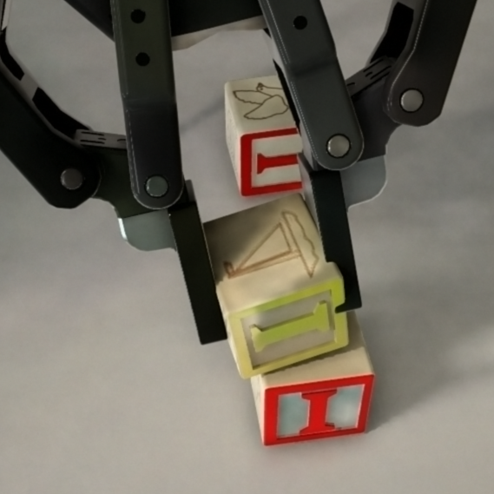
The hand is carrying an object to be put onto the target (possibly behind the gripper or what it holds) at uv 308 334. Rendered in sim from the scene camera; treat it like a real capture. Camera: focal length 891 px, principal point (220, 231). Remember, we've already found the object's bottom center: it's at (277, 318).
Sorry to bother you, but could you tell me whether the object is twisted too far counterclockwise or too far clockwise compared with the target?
Counterclockwise
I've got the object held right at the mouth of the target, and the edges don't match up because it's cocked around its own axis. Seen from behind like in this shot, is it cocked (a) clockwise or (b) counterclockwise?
b
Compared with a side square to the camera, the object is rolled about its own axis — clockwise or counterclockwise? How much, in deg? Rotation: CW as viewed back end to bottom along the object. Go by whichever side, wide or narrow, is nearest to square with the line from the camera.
Counterclockwise, 9.6 deg
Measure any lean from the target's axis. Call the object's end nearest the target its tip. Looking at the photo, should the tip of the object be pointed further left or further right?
It should be pointed further left.
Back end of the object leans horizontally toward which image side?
Left
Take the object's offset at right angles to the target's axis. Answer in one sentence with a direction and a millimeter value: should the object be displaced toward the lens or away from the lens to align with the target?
It should be displaced 3 mm toward the lens.
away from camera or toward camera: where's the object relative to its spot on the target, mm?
away from camera, 3 mm
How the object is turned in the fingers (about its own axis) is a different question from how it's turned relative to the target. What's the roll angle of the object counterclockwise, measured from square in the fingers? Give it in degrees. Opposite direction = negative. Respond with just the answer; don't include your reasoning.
6.3
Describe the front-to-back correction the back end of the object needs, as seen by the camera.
Leaning away from the camera
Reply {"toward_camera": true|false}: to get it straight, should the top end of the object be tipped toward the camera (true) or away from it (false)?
{"toward_camera": false}
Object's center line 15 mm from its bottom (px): (271, 284)
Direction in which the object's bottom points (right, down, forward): [0.16, 0.66, 0.74]
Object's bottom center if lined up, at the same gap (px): (308, 329)
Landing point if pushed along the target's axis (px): (277, 323)
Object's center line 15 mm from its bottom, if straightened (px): (278, 283)
